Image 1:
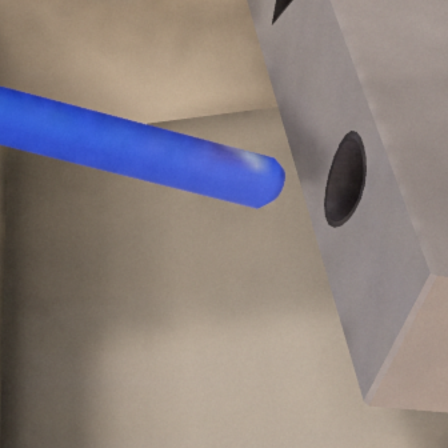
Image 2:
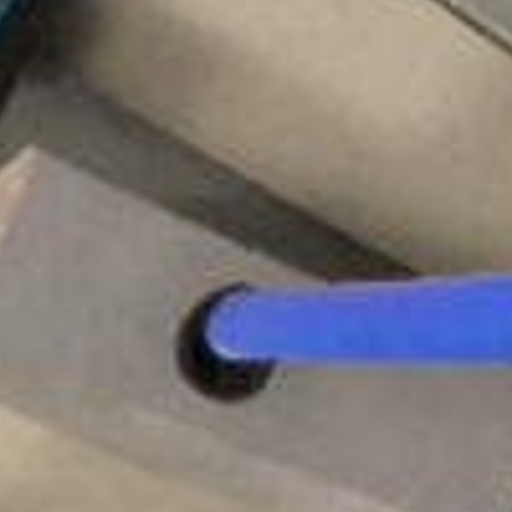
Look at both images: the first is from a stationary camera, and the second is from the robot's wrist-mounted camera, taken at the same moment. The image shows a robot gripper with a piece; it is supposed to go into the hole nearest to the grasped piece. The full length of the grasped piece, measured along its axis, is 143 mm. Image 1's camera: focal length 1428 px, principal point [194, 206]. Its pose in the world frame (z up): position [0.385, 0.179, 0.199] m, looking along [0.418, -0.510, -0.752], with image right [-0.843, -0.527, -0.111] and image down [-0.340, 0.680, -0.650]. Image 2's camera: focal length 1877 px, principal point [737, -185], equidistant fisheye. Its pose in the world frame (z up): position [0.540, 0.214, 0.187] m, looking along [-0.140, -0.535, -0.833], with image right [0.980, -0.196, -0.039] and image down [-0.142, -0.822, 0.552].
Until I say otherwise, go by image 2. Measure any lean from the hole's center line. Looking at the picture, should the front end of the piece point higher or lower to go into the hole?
lower
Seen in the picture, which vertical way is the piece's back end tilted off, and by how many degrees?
Down, 7°
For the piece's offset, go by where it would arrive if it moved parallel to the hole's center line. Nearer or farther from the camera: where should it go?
farther
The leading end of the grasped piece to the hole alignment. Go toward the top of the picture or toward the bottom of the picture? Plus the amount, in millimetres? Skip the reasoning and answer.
1.7 mm down
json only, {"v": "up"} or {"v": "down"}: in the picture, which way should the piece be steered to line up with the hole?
{"v": "down"}
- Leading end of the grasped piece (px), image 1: [279, 187]
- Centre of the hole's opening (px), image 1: [344, 183]
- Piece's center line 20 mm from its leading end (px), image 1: [132, 150]
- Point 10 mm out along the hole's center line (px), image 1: [273, 174]
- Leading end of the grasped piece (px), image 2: [227, 325]
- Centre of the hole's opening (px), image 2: [229, 340]
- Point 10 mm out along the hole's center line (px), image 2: [262, 330]
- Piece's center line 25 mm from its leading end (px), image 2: [325, 323]
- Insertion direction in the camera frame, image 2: [-0.58, 0.35, 0.73]
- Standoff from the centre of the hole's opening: 10.3 mm
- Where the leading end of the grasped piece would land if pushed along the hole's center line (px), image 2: [195, 336]
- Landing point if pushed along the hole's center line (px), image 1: [353, 196]
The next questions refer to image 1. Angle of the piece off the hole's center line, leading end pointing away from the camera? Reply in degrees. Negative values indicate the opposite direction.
1
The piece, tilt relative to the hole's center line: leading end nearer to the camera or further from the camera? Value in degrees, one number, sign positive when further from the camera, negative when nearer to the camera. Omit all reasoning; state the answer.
1
